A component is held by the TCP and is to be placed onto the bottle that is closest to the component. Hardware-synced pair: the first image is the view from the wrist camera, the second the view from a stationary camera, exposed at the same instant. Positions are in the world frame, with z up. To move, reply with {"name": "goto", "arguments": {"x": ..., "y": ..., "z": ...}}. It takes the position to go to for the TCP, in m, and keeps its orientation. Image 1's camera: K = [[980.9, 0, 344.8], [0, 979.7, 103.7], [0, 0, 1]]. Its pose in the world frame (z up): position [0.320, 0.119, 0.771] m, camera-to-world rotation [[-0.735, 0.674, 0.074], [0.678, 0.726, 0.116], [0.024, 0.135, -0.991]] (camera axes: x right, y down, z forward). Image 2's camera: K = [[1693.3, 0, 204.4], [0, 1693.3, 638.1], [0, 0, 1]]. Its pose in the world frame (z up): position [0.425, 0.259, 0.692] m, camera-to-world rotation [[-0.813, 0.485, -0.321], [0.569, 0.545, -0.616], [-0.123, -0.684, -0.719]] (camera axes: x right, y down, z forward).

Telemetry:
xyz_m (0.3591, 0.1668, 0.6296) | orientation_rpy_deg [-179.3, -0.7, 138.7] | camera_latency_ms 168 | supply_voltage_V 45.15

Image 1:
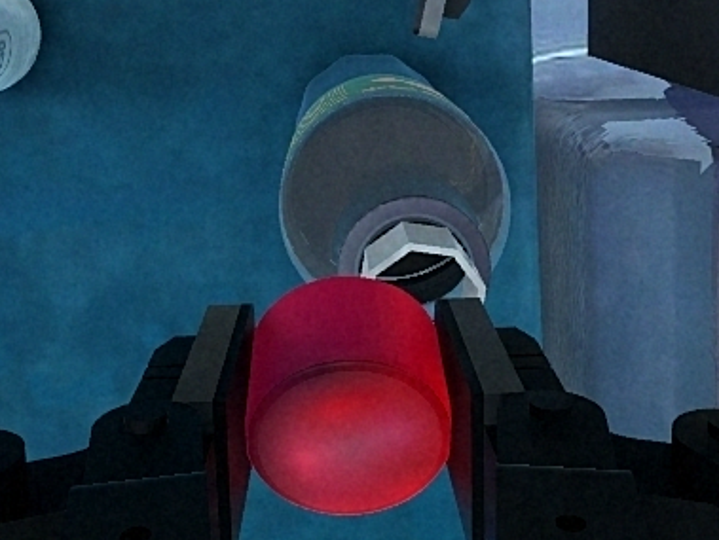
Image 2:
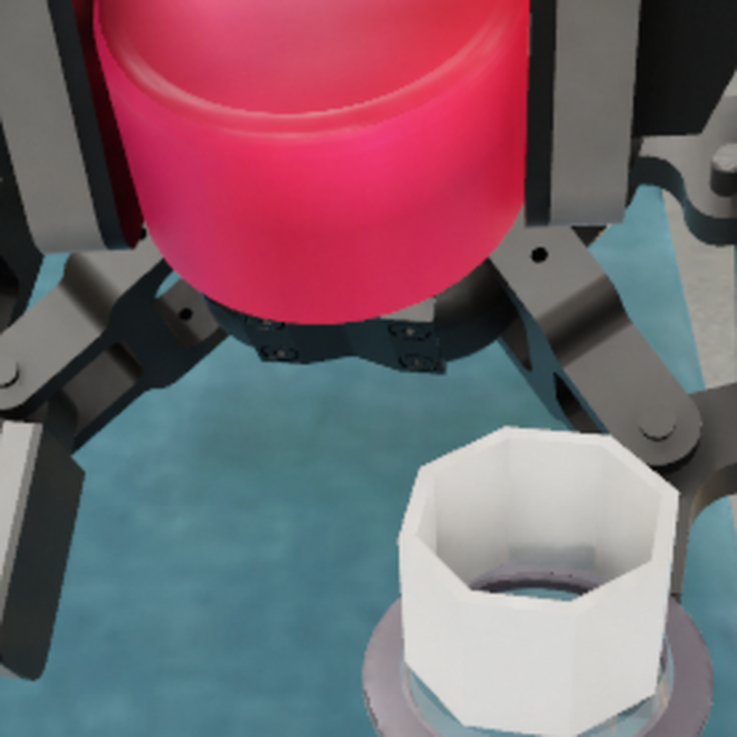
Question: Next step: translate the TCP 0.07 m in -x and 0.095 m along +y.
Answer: {"name": "goto", "arguments": {"x": 0.2891, "y": 0.2618, "z": 0.6296}}
